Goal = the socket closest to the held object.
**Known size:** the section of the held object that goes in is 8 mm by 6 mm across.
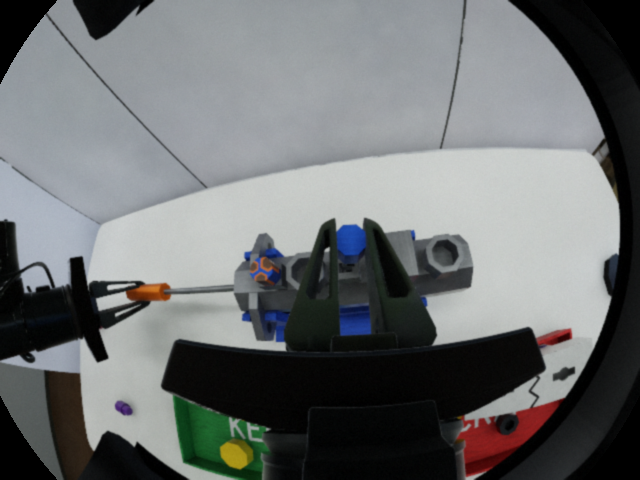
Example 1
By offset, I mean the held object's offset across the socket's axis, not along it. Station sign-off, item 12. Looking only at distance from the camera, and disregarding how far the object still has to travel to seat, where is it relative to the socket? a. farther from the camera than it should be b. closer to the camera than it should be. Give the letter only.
a
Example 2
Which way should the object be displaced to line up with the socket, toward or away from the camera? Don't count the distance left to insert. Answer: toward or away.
toward
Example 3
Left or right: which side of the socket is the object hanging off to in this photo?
right
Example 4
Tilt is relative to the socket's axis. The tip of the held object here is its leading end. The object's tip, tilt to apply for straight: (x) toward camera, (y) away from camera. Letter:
x
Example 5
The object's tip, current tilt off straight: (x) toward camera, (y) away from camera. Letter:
y
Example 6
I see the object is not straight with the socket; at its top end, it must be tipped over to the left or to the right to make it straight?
It must be tipped to the left.
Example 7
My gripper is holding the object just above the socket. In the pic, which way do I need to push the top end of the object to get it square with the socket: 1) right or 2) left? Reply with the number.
2
